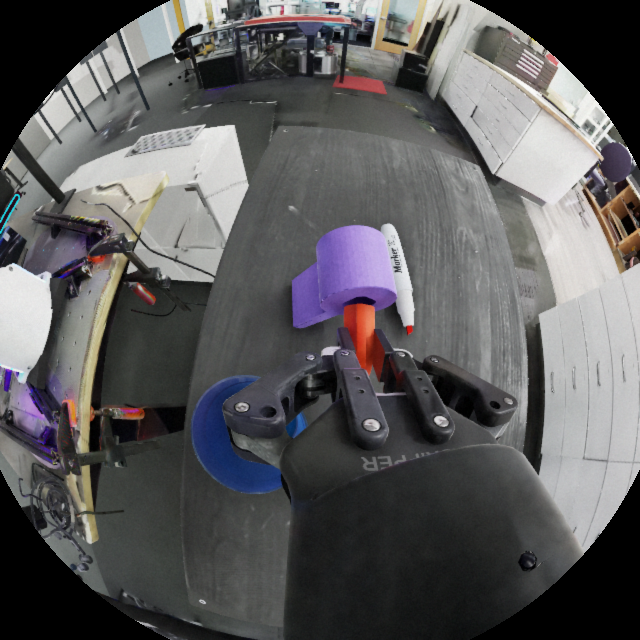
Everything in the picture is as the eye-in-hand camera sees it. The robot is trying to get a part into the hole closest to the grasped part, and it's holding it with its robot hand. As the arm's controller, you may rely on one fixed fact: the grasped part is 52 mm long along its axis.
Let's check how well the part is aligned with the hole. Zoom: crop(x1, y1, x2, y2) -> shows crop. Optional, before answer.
crop(280, 270, 390, 380)
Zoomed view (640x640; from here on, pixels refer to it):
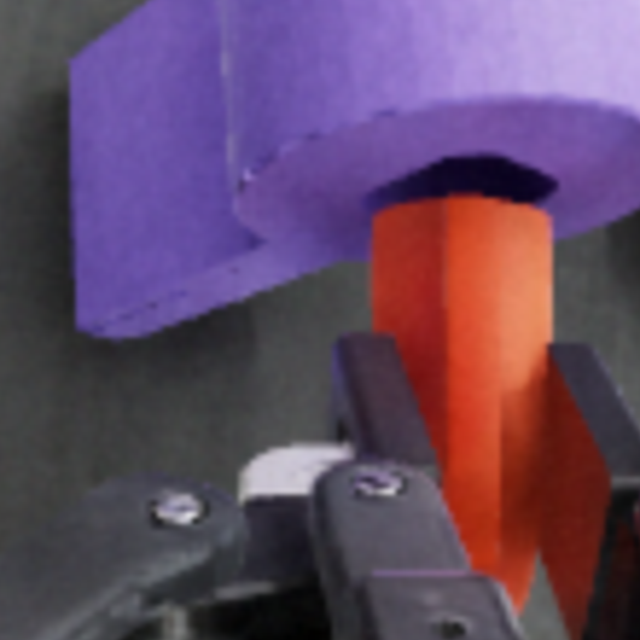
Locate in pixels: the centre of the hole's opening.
(459, 192)
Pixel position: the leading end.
(461, 216)
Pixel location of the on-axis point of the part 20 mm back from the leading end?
(462, 371)
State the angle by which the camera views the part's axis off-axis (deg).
72
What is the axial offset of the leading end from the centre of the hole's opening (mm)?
1.5
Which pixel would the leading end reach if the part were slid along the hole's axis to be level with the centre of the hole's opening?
(460, 205)
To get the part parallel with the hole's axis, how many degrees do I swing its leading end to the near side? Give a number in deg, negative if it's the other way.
0
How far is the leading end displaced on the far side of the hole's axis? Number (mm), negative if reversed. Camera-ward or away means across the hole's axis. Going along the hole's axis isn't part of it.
4.8
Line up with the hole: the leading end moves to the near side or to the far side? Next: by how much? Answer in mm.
4.8 mm to the near side
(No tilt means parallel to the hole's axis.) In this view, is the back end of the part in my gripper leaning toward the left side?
Yes
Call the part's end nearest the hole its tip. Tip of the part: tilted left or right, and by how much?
Right by 6°
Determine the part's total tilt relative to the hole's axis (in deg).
6
